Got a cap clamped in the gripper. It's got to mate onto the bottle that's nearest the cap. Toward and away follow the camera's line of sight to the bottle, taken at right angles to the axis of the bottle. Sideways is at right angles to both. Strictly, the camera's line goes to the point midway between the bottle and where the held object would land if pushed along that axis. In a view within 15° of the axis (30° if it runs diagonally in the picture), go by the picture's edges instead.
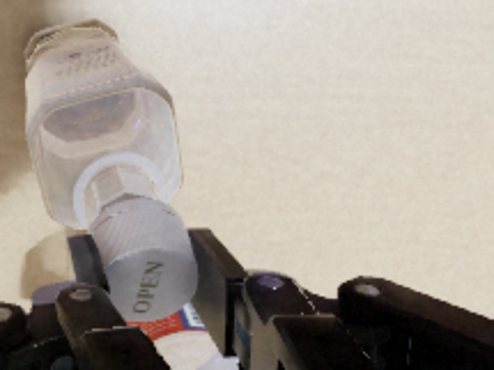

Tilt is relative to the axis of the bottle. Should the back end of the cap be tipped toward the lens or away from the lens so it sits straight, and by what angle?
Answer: Toward the lens, 10°
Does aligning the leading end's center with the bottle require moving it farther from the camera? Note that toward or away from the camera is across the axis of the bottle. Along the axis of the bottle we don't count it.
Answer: no
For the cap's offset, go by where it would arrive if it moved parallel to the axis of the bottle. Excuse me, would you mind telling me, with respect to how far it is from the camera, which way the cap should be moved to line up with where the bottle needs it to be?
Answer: Nearer the camera
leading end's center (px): [134, 238]
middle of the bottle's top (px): [130, 225]
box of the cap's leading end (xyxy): [84, 198, 184, 274]
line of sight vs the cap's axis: 42°
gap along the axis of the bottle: 4.0 mm
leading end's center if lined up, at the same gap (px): [132, 231]
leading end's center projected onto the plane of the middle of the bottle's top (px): [132, 231]
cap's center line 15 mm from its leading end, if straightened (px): [144, 264]
